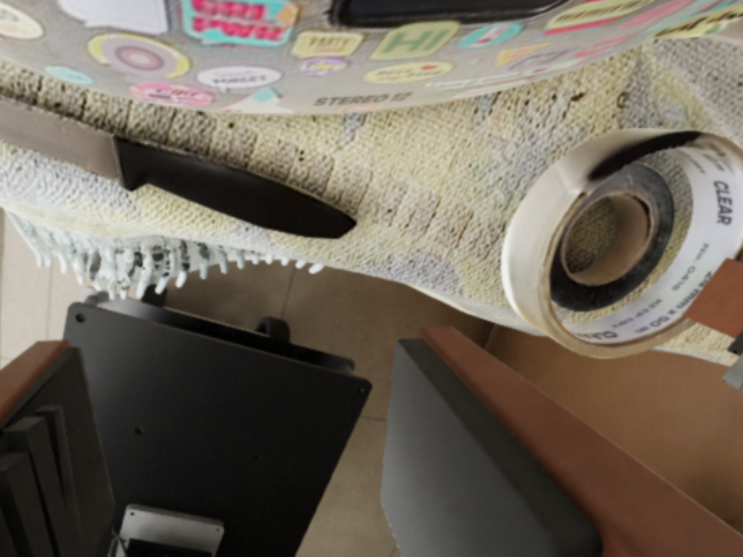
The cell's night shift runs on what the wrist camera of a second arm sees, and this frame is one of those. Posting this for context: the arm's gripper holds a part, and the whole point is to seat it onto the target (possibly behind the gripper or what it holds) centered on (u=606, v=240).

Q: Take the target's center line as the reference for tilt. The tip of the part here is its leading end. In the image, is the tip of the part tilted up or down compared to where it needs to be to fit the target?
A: up

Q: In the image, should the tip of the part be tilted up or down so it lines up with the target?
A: down

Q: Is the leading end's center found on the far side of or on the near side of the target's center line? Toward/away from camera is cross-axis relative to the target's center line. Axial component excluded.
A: Near side

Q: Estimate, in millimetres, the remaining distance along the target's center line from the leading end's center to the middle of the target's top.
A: 12.0 mm

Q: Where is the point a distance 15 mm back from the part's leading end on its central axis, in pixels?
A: [626, 246]

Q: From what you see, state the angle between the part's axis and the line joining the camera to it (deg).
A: 41 degrees

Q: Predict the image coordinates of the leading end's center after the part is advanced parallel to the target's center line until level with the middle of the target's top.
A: [583, 236]

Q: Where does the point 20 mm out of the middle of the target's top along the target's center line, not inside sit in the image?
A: [639, 247]

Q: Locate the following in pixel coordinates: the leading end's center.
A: [601, 239]
